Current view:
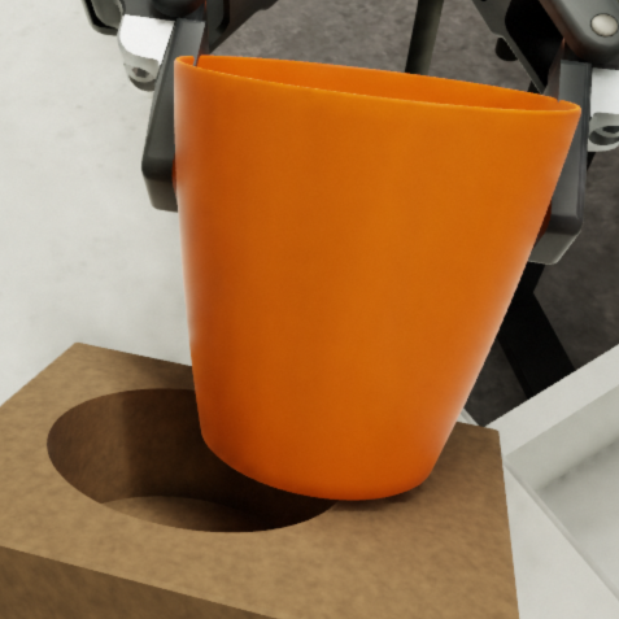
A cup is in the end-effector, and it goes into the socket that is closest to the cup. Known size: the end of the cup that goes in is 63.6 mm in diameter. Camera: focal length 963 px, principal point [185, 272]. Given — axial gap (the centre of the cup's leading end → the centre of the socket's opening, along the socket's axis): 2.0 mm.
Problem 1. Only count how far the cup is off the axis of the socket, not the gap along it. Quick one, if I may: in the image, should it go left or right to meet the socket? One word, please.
left
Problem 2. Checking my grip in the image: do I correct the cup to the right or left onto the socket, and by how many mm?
Left, 24.8 mm
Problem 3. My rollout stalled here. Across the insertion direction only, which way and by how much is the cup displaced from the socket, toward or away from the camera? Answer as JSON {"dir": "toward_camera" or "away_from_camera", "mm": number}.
{"dir": "away_from_camera", "mm": 8.5}
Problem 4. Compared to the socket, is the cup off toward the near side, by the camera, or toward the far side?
Toward the far side, 8.5 mm.
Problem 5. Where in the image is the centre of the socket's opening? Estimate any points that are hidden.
[197, 450]
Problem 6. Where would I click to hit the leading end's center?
[314, 443]
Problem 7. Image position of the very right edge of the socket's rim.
[347, 475]
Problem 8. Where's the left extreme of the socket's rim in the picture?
[52, 425]
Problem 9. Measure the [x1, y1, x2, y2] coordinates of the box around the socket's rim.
[47, 388, 347, 532]
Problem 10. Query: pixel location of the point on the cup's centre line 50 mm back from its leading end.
[349, 222]
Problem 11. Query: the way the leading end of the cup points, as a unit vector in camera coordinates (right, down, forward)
[-0.10, 0.96, 0.28]
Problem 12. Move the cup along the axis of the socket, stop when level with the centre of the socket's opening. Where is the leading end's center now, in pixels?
[313, 451]
